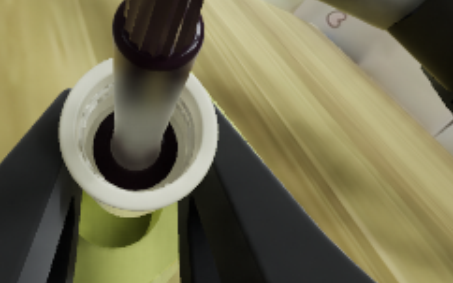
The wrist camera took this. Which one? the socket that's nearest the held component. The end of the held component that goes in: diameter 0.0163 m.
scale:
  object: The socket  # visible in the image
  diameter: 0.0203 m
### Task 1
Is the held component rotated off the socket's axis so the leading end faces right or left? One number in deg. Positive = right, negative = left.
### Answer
3
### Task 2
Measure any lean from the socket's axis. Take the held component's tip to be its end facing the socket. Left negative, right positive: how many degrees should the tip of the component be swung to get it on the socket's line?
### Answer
-3°
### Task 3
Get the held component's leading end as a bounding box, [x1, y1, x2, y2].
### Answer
[88, 133, 170, 217]
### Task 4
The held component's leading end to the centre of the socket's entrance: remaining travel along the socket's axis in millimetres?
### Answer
Unclear from nearly end-on: roughly 0 to 10 mm. A look from the side would help.
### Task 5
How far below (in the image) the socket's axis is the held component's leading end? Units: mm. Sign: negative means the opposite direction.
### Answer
-2
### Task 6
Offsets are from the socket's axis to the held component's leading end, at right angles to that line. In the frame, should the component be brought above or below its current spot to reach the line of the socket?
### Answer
Below
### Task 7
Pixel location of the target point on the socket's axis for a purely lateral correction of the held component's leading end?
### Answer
(117, 186)
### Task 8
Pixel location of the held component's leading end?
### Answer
(129, 173)
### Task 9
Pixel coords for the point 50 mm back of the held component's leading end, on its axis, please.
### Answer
(145, 101)
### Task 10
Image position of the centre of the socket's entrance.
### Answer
(115, 194)
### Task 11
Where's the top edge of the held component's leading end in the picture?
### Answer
(131, 133)
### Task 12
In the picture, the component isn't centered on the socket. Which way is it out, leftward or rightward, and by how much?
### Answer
Rightward, 2 mm
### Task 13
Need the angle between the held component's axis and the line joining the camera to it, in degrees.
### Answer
7 deg
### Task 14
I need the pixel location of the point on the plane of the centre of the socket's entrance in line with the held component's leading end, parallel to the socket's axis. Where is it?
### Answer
(126, 182)
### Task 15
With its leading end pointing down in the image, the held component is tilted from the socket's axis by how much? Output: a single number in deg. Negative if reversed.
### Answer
-6
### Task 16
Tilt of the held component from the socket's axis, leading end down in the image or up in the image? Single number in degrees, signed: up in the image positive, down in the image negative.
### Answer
6
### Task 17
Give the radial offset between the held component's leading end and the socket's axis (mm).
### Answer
3 mm
